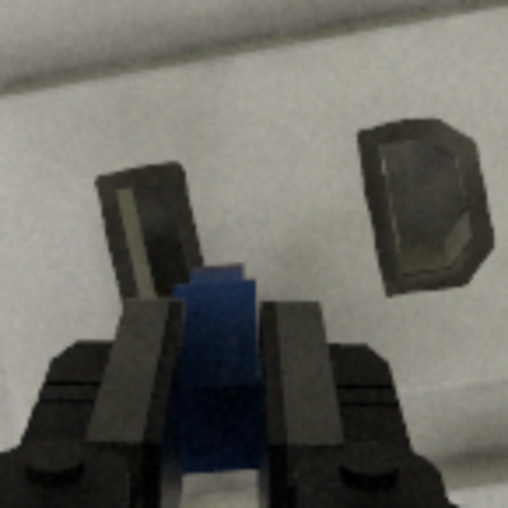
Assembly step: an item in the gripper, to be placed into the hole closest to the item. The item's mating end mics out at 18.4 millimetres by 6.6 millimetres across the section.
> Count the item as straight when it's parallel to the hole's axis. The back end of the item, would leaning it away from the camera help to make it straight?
Yes

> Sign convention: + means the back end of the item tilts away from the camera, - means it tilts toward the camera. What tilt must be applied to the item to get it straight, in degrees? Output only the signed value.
+2

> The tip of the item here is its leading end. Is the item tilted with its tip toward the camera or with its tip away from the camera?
It's tilted 2° with its tip away from the camera.

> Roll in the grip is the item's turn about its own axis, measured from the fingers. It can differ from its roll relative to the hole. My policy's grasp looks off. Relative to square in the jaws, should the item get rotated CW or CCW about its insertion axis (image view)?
CW

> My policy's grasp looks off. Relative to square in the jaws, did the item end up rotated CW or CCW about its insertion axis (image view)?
CCW

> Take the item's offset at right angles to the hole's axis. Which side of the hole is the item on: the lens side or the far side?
the far side

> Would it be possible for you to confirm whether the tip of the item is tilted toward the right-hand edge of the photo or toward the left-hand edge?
It is tilted toward the left-hand edge.

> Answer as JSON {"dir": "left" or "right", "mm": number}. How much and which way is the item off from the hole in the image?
{"dir": "right", "mm": 11.7}

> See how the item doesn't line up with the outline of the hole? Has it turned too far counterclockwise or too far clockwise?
clockwise

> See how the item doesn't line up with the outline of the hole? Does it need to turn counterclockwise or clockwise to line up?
counterclockwise
